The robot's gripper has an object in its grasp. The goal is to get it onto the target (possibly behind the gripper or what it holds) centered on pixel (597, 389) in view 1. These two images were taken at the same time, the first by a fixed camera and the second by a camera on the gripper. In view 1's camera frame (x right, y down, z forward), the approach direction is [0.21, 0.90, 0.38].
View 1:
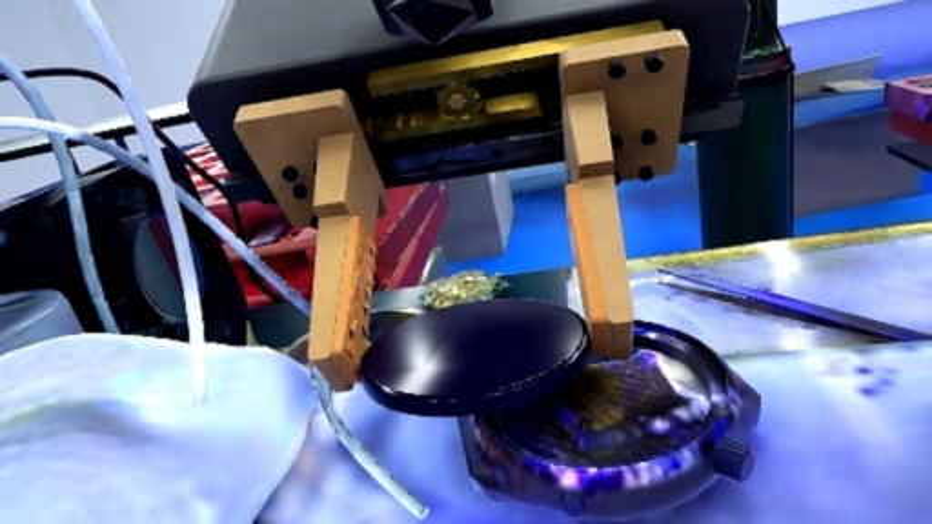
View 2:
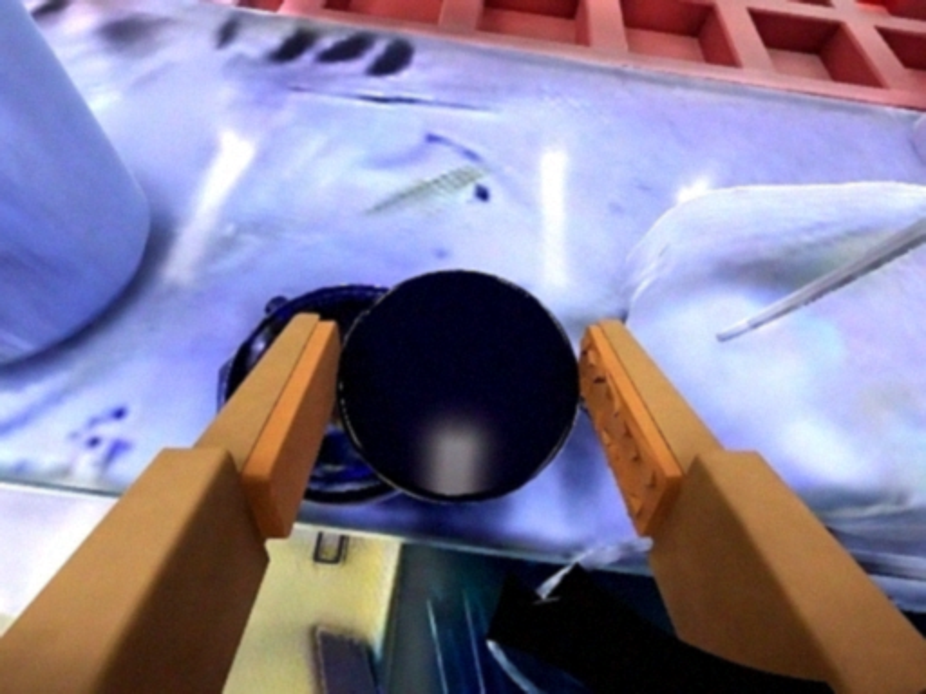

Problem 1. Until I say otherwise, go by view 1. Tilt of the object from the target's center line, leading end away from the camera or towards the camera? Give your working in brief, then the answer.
Leading end at [475, 353]
10 mm back along its center line: [467, 305]
If it were straight, that would be at [464, 308]
The difference has a component of 2.7 px away from the camera
At about 2.45 px/mm, that's 2.7 / 2.45 = 1.1 mm
Its rear end leans asin(1.1 / 10) = 6° that way, so its leading end points towards the camera
Answer: Towards

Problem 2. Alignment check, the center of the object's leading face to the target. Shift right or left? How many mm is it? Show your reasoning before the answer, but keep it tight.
Leading end at [475, 353], target at [597, 389]
Gap along the axis ≈ 9.6 mm
Pushed straight on, it lands at [485, 393]
Its miss has a component of 110.6 px left
Scale that way ≈ 5.16 px/mm
Offset = 110.6 / 5.16 = 21.4 mm
Answer: 21.4 mm right

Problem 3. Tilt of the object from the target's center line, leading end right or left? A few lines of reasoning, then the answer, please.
Leading end at [475, 353]
10 mm back along its center line: [467, 305]
If it were straight, that would be at [464, 308]
The difference has a component of 2.4 px right
At about 5.3 px/mm, that's 2.4 / 5.3 = 0.5 mm
Its rear end leans asin(0.5 / 10) = 3° that way, so its leading end points left
Answer: Left

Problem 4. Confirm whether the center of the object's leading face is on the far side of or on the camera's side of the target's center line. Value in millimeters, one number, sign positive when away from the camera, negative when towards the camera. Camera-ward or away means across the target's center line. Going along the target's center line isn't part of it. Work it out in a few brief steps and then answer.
View 1: leading end at [475, 353], target at [597, 389]
View 2: leading end at [458, 377], target at [350, 379]
Let g be the gap along the axis, d the offset away from view 1's camera, and s the offset to the right in view 1
s ≈ -21.4 mm
In view 1 it looks 9.1 mm out along the axis: 0.8 g + 0.59 d + 0.07 s = 9.1
In view 2 it looks -6.2 mm out along the axis: 0.45 g - 0.84 d + 0.3 s = -6.2
Solving: g = 9.6 mm, d = 4.9 mm
Answer: 4.9
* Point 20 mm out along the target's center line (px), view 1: [583, 296]
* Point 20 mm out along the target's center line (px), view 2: [333, 328]
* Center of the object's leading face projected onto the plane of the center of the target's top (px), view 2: [455, 397]

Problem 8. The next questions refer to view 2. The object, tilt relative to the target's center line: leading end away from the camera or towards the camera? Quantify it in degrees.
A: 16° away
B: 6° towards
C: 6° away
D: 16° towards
C

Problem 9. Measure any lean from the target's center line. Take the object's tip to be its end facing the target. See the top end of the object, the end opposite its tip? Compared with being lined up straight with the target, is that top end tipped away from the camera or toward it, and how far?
Toward the camera, 6 degrees.

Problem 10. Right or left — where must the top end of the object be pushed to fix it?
It must be pushed to the right.

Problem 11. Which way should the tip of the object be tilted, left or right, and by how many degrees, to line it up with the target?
Left, 3 degrees

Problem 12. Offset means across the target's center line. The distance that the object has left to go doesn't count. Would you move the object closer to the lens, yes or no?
No

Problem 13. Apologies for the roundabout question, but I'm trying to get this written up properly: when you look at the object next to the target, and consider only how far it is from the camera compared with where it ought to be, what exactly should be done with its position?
Move it farther from the camera
